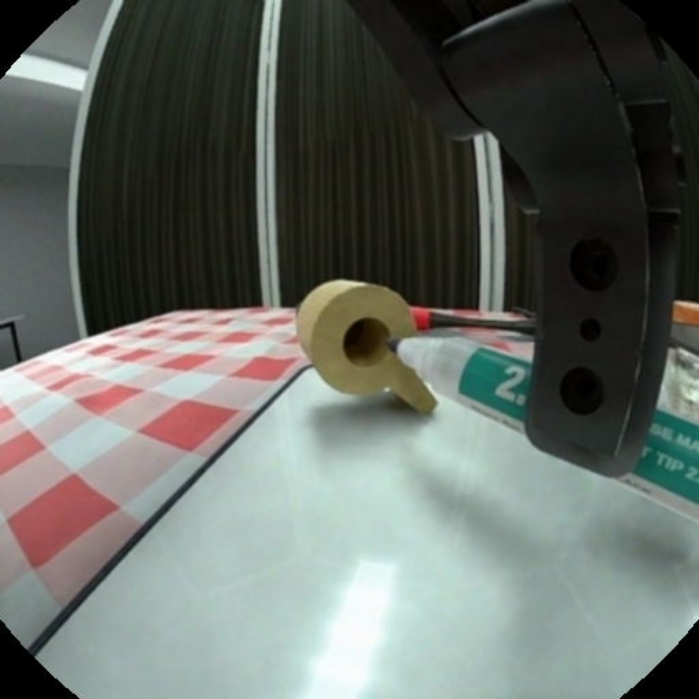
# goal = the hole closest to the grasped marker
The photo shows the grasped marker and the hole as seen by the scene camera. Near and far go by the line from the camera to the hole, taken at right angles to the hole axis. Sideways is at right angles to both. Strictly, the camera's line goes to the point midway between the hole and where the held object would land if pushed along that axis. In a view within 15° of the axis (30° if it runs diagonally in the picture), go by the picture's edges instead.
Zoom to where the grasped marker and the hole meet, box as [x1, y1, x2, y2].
[260, 220, 580, 540]
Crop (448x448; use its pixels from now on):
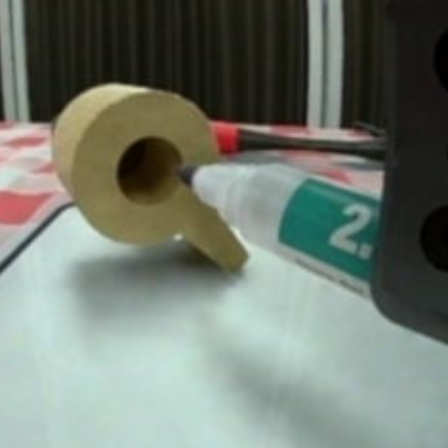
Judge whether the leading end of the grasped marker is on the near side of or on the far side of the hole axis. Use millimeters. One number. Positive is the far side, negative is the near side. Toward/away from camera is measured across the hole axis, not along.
0.6
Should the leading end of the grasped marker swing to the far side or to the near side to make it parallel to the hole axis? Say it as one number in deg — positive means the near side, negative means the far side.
-13
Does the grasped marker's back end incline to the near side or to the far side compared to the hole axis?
Far side
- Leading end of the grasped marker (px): [178, 170]
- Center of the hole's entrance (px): [151, 171]
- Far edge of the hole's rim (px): [177, 187]
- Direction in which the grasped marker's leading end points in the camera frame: [-0.53, -0.26, 0.81]
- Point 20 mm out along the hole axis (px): [185, 193]
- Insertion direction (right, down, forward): [-0.31, -0.25, 0.92]
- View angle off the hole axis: 26 degrees
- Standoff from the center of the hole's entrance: 11.2 mm
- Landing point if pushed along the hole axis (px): [159, 160]
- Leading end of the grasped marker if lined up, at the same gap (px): [168, 182]
